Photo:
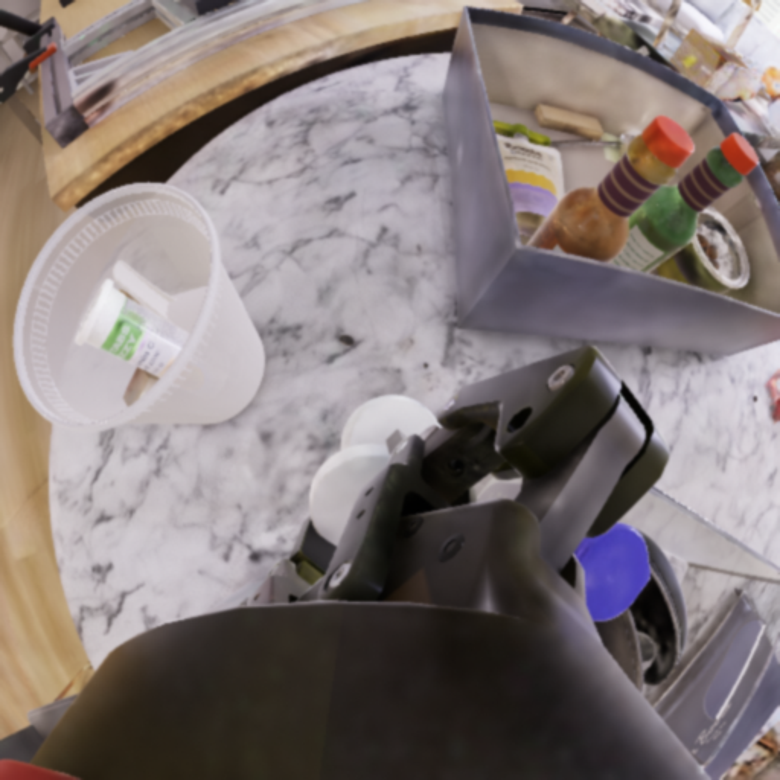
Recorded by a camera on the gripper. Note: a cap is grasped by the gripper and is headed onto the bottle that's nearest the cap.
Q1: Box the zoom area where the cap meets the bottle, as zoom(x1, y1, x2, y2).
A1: zoom(230, 310, 550, 630)
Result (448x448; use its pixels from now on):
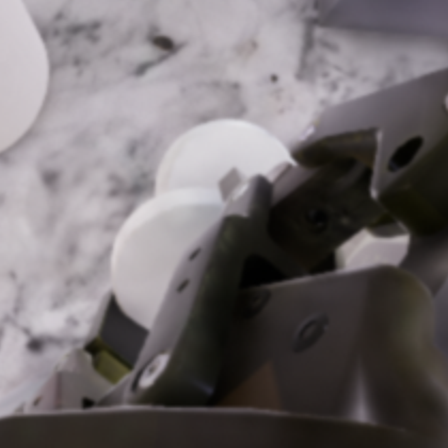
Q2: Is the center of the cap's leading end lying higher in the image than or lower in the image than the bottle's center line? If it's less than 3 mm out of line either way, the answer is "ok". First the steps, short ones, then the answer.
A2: Leading end at (192, 260), bottle at (234, 189)
Gap along the axis ≈ 10.3 mm
Pushed straight on, it lands at (192, 256)
Its miss has a component of 67.6 px toward the bottom of the picture
Scale that way ≈ 3.19 px/mm
Offset = 67.6 / 3.19 = 21.2 mm
So: lower
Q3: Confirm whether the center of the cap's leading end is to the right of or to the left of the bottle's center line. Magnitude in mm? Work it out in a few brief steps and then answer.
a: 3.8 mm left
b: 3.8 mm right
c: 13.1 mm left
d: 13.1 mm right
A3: Leading end at (192, 260), bottle at (234, 189)
Gap along the axis ≈ 10.3 mm
Pushed straight on, it lands at (192, 256)
Its miss has a component of 42.1 px to the left
Scale that way ≈ 3.22 px/mm
Offset = 42.1 / 3.22 = 13.1 mm
So: c
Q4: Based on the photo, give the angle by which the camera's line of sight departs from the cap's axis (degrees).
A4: 31°
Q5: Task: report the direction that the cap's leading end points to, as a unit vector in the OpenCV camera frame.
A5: [-0.19, -0.24, 0.95]
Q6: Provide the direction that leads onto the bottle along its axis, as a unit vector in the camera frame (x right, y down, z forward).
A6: [-0.06, 0.17, 0.98]
